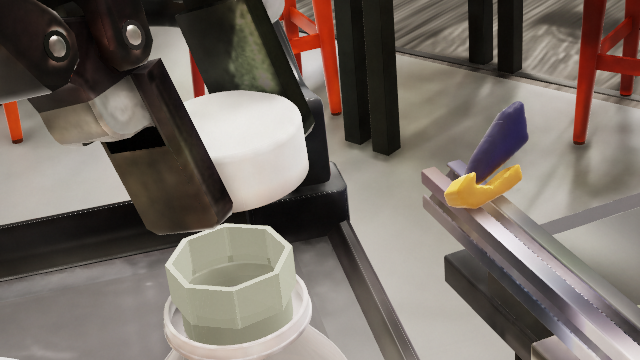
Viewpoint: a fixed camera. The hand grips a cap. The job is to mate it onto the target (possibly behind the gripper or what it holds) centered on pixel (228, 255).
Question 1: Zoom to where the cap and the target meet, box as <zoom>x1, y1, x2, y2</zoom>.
<zoom>60, 70, 320, 330</zoom>
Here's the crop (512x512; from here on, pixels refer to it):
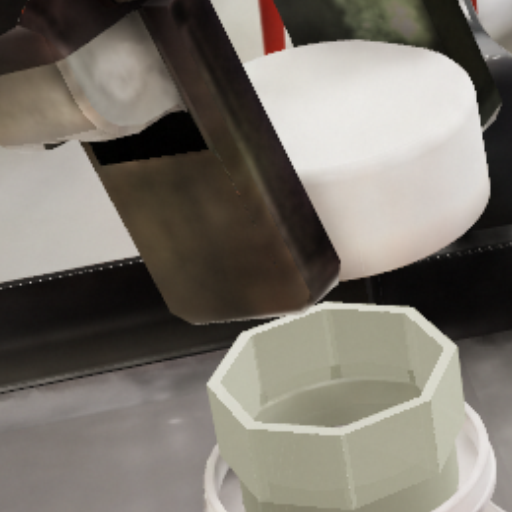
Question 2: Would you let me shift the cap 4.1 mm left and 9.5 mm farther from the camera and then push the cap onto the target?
Not yet. That move goes the wrong way. Move the cap 4.1 mm left and 9.5 mm closer to the camera. Then push it straight on.
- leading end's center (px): (342, 206)
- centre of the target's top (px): (332, 364)
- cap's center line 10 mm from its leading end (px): (330, 130)
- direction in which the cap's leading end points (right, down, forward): [0.10, 0.86, 0.50]
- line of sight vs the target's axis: 58°
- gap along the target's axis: 15.4 mm
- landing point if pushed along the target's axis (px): (359, 317)
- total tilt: 1°
